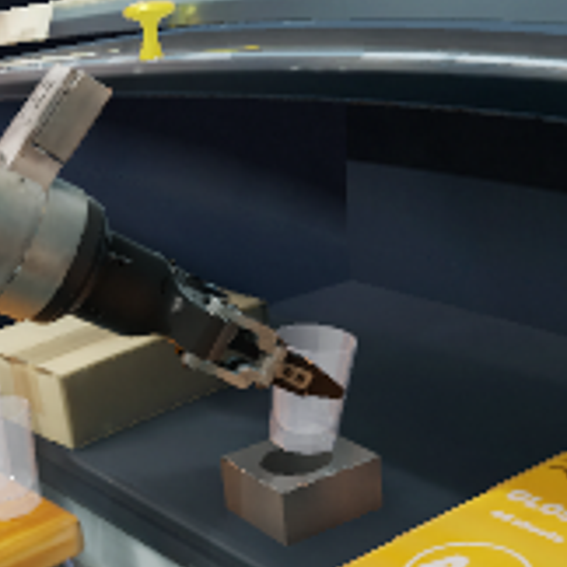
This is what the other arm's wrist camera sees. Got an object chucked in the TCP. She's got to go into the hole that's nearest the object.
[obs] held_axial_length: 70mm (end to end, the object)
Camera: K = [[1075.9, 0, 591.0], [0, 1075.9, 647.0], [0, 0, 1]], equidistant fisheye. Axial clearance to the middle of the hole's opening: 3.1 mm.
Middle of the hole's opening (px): [296, 459]
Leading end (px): [303, 441]
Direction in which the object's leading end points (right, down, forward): [-0.22, 0.81, 0.55]
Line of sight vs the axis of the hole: 65°
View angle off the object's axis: 65°
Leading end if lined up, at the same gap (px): [296, 455]
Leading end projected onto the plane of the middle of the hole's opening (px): [303, 445]
